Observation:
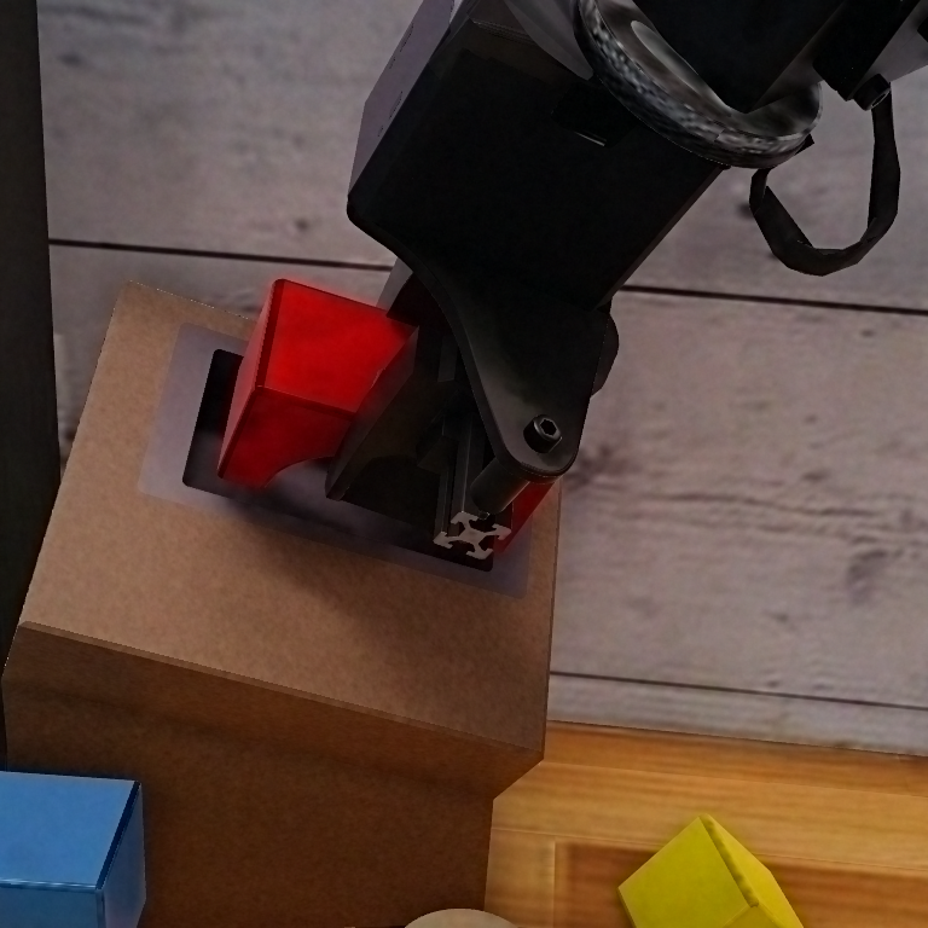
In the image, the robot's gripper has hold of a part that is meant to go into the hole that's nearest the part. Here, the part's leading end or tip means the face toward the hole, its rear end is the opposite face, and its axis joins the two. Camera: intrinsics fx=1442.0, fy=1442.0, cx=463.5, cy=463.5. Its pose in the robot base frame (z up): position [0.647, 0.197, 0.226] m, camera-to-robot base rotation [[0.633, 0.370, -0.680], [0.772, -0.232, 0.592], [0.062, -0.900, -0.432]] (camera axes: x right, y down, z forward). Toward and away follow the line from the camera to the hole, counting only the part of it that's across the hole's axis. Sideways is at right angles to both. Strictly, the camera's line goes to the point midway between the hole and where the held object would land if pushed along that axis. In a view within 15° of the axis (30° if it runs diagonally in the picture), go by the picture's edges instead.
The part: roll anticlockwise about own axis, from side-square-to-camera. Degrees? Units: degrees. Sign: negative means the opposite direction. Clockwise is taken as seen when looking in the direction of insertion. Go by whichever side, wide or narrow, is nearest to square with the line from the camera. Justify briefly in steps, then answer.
Across its leading end, its midline runs from (227, 419) to (507, 498)
Square to the camera, that would run from (240, 388) to (499, 530)
So it's rolled about 17° anticlockwise
Answer: 17

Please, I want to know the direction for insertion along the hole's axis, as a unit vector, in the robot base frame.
[-0.59, 0.06, -0.81]

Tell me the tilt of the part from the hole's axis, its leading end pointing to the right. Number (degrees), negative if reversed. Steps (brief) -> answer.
Leading end at (370, 459)
10 mm back along its center line: (386, 432)
If it were straight, that would be at (387, 435)
The difference has a component of 2.1 px to the left
At about 5.0 px/mm, that's 2.1 / 5.0 = 0.4 mm
Its rear end leans asin(0.4 / 10) = 2° that way, so its leading end points to the right
Answer: 2

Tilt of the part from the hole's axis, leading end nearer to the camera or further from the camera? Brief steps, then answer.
Leading end at (370, 459)
10 mm back along its center line: (386, 432)
If it were straight, that would be at (387, 435)
The difference has a component of 2.0 px further from the camera
At about 3.96 px/mm, that's 2.0 / 3.96 = 0.5 mm
Its rear end leans asin(0.5 / 10) = 3° that way, so its leading end points nearer to the camera
Answer: Nearer

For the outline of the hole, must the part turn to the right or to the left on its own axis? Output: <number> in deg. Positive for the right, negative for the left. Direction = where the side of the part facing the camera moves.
0

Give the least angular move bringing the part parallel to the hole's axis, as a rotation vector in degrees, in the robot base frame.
[1, 4, 0]

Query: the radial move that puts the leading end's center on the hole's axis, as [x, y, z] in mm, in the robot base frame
[-1.9, -2.3, 1.2]

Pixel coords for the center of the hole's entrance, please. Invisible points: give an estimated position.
(352, 460)

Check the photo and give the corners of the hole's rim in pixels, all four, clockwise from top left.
(214, 347), (505, 438), (491, 573), (180, 484)

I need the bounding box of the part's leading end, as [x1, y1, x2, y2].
[215, 365, 510, 555]

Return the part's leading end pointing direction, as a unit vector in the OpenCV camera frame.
[-0.36, 0.55, 0.75]

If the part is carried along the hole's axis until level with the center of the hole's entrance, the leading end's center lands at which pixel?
(366, 466)
